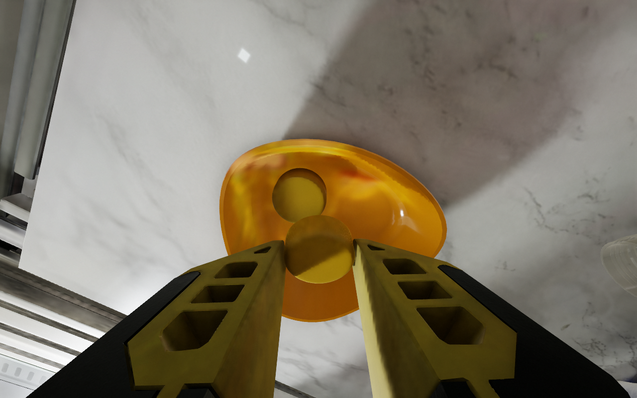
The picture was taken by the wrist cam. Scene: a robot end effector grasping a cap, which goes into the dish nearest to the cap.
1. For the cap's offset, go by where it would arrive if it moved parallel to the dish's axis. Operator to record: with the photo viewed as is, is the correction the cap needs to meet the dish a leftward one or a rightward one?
Rightward

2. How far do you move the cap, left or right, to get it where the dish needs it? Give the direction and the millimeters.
4.2 mm right

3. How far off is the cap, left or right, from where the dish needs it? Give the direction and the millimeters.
4.2 mm left

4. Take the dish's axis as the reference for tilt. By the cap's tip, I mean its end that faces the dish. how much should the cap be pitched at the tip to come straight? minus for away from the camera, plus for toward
-8.1°

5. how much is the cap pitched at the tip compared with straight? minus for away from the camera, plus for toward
+8.1°

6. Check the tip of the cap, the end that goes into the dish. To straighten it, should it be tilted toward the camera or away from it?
Away from it

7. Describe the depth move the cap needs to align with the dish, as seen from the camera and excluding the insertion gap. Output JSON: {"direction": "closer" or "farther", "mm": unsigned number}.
{"direction": "farther", "mm": 6.2}
